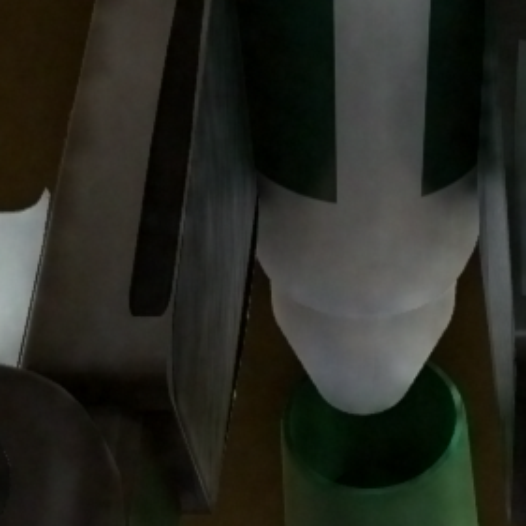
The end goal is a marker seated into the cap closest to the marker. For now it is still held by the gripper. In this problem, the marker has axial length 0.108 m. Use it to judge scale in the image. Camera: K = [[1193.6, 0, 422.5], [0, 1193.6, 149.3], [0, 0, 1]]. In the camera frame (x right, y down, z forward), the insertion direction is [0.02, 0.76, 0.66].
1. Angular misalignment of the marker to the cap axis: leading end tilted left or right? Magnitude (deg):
3° left
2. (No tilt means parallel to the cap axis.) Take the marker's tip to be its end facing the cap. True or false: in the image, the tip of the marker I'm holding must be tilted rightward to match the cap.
True
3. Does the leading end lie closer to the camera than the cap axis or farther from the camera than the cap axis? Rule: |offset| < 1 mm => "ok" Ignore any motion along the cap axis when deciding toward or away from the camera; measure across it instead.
ok
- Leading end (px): (363, 375)
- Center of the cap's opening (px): (373, 416)
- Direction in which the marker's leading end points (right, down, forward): [-0.04, 0.76, 0.65]
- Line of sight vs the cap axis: 37°
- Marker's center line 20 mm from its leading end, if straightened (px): (348, 204)
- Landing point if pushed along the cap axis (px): (366, 414)
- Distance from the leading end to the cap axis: 0.6 mm
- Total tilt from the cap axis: 3°
